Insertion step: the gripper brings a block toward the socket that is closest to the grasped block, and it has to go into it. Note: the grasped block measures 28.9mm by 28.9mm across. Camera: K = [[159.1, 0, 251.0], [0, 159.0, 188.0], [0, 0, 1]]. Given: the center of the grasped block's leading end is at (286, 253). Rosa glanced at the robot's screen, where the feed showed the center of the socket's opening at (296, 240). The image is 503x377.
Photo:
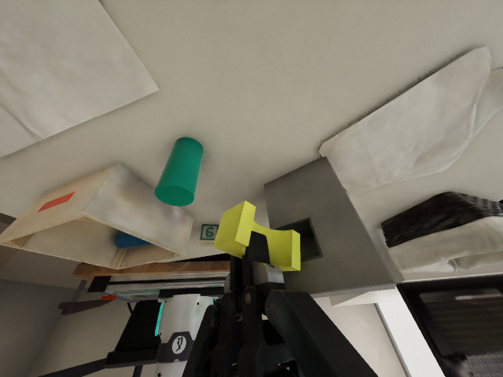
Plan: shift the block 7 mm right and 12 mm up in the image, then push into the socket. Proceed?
Not yet. Swing the block's back end 14.7 degrees right and 8.9 degrees down in the image, pivoting on its leading end. Roll it 10.8 degrees counterclockwise, as seen from its back end. Then make that move, and guide it straight in.
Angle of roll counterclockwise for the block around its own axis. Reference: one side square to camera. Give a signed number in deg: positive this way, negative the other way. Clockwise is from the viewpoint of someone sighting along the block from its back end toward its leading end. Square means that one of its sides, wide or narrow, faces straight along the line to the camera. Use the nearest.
26.0
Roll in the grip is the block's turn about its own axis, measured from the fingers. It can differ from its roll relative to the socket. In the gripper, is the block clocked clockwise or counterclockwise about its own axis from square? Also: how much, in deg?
10.6 degrees clockwise
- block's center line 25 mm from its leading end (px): (265, 242)
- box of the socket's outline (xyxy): [278, 219, 320, 263]
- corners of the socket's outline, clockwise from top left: (278, 229), (308, 219), (320, 255), (284, 263)
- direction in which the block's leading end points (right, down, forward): [0.76, 0.51, 0.42]
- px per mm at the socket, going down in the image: 1.1
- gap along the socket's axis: 11 mm
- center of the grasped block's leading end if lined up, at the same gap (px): (291, 237)
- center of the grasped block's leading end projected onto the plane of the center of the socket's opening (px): (291, 255)
